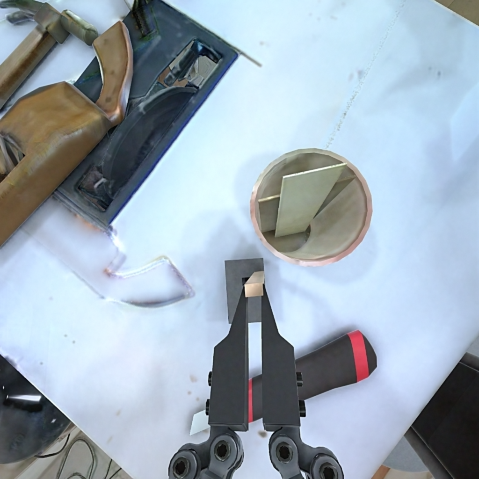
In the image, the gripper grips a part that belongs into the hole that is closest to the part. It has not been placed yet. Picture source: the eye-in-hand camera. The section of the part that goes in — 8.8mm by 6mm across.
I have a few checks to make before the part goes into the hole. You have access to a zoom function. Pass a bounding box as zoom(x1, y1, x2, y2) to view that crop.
zoom(220, 210, 320, 310)
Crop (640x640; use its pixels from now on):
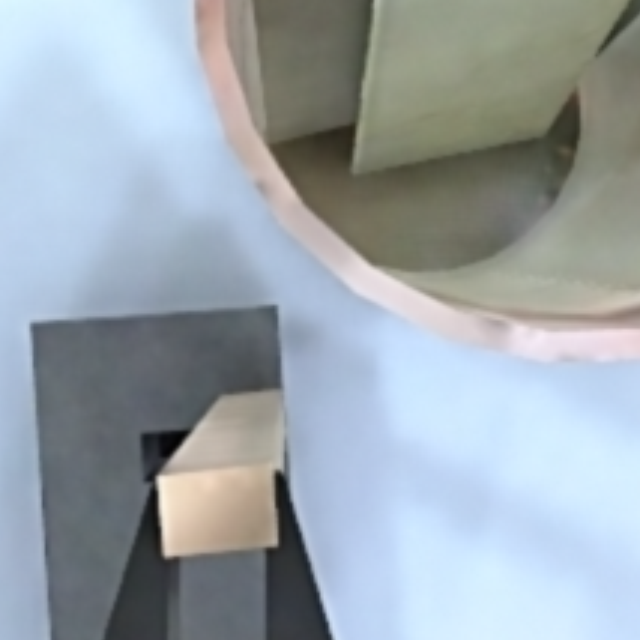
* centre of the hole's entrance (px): x=175, y=455
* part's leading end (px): x=253, y=413
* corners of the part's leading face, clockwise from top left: x=220, y=395, x=281, y=388, x=287, y=431, x=225, y=438
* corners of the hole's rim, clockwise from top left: x=139, y=432, x=208, y=428, x=212, y=478, x=142, y=483
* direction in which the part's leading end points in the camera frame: [0.10, 0.07, 0.99]

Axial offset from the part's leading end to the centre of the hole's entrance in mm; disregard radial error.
Can't tell exactly from nearly end-on: about 1 to 26 mm. A look from the side would settle it.
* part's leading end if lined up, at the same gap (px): x=174, y=458
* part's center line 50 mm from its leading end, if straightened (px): x=250, y=442
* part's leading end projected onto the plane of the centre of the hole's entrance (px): x=253, y=412

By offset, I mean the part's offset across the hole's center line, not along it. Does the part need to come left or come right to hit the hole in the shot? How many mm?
Left, 11 mm

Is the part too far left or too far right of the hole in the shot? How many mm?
Right, 11 mm

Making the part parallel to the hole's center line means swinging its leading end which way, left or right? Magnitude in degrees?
left, 1 deg

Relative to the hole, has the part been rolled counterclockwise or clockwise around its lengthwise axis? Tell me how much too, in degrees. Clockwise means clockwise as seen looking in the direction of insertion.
counterclockwise, 3 deg

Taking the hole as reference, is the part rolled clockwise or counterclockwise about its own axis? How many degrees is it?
counterclockwise, 3 deg

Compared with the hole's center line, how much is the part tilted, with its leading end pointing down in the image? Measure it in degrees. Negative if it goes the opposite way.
0

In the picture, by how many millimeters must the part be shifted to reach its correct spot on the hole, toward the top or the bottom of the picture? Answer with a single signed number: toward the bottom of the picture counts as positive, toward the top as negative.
+6 mm

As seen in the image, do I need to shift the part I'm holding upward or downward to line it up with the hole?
downward
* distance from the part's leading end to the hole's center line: 13 mm
